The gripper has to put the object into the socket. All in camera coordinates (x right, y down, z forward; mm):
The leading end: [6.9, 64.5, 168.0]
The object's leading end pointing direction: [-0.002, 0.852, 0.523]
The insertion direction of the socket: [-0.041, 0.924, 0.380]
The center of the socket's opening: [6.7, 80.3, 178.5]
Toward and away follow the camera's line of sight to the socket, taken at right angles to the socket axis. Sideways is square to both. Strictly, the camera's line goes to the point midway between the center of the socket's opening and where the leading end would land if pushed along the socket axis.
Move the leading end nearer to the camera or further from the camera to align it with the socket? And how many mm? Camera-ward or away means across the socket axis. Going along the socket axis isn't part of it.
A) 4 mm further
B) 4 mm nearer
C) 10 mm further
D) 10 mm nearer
A

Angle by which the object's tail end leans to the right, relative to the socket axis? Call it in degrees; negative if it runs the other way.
-1

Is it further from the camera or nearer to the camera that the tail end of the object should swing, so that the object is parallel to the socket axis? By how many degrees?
further, 9°

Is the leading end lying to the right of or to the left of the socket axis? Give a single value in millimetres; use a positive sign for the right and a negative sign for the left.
0
